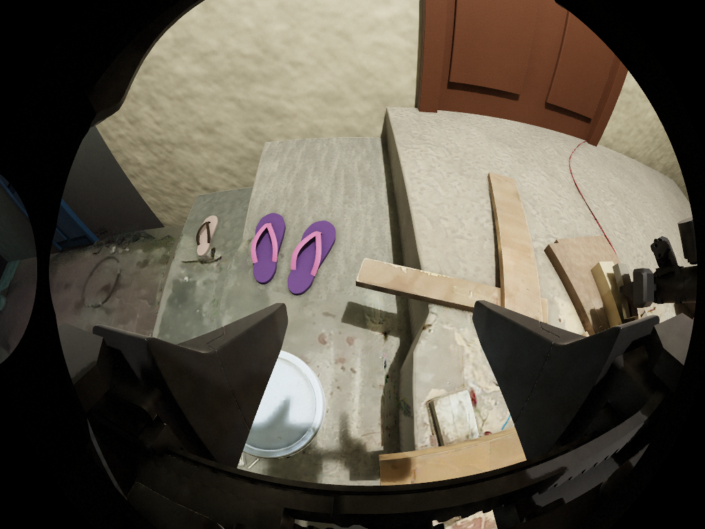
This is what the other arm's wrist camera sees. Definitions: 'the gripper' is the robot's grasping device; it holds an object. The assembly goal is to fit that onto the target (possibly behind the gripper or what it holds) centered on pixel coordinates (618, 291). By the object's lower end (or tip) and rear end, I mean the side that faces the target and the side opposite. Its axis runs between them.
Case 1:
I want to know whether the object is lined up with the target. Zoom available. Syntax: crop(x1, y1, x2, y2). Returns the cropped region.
crop(550, 230, 670, 350)
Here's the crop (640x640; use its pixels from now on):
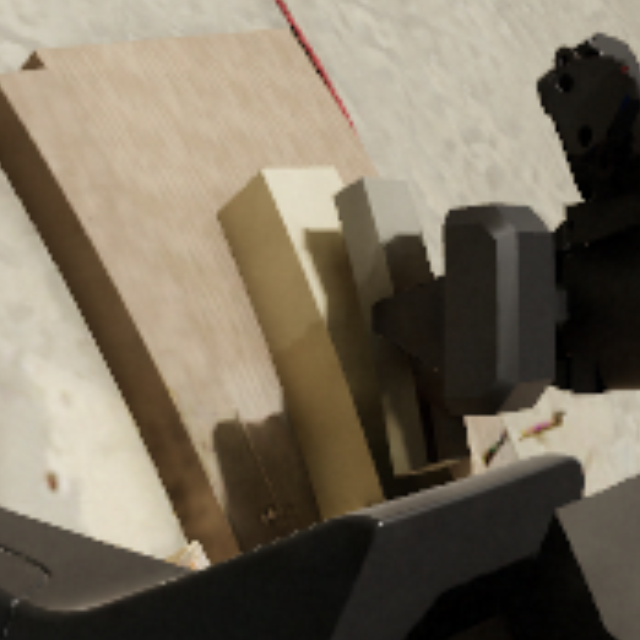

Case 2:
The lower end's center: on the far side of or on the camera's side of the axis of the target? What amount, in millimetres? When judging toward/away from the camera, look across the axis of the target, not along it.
Hard to tell from this view: somewhere between 11.0 mm to the camera's side and 2.0 mm to the far side. I'd look again from closer, or from another side.

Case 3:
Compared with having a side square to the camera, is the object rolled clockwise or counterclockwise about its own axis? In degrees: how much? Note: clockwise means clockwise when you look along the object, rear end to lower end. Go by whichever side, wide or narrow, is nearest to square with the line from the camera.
clockwise, 9°

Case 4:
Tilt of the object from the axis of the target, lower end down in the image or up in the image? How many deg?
up, 10°

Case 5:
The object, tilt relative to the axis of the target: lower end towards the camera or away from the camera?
towards

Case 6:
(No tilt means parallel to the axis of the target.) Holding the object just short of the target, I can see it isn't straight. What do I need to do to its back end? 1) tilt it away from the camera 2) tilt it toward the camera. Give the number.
2

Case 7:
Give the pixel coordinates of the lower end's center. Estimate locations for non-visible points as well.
(389,331)

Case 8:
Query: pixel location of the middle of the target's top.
(367,330)

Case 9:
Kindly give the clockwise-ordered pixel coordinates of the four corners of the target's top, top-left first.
(260,167), (335,165), (460,498), (390,521)

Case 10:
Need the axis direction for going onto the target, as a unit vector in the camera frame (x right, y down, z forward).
[0.06, 0.54, 0.84]

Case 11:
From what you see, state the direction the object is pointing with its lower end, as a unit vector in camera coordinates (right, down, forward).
[-0.01, 0.40, 0.92]

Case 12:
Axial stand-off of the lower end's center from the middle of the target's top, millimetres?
13.6 mm

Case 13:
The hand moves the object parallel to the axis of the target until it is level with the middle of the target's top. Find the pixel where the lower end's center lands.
(367,348)
